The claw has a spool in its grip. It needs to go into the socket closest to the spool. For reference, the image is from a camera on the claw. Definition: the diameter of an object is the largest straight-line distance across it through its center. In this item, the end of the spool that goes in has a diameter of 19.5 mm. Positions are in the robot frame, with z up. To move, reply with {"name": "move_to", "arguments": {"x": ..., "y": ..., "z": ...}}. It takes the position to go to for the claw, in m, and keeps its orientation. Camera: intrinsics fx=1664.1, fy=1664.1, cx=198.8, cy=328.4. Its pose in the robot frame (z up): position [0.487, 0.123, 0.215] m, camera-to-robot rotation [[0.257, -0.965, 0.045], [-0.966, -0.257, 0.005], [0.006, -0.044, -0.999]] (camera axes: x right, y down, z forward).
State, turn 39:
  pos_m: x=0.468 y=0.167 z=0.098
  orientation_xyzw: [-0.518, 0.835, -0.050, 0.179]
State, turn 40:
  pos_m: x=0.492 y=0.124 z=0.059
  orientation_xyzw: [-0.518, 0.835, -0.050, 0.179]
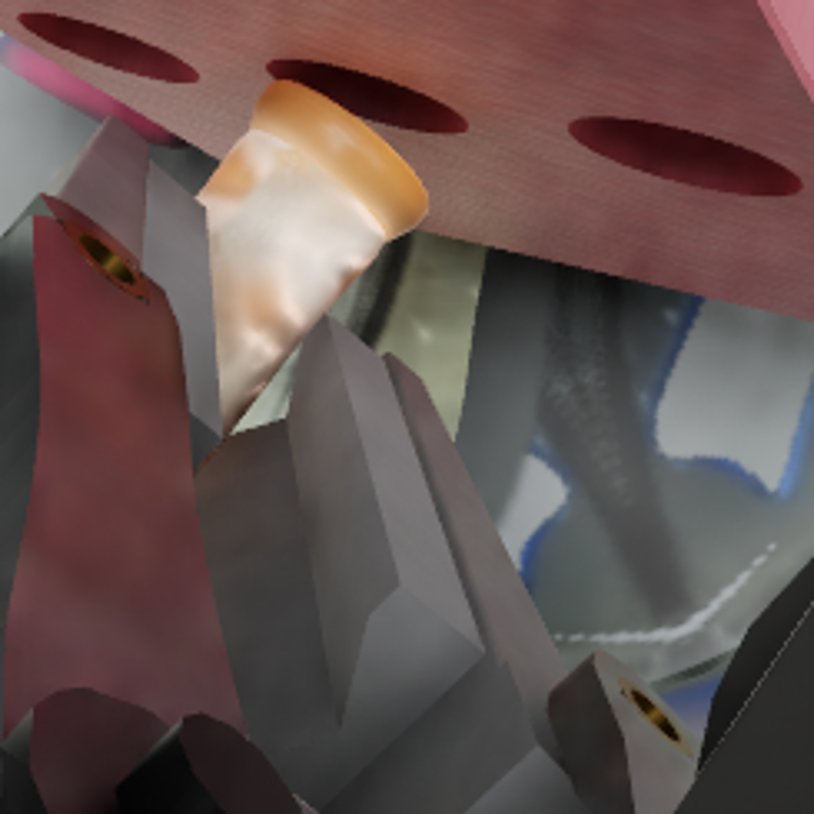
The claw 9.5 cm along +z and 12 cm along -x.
{"name": "move_to", "arguments": {"x": 0.372, "y": 0.124, "z": 0.154}}
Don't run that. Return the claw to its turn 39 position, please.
{"name": "move_to", "arguments": {"x": 0.468, "y": 0.167, "z": 0.098}}
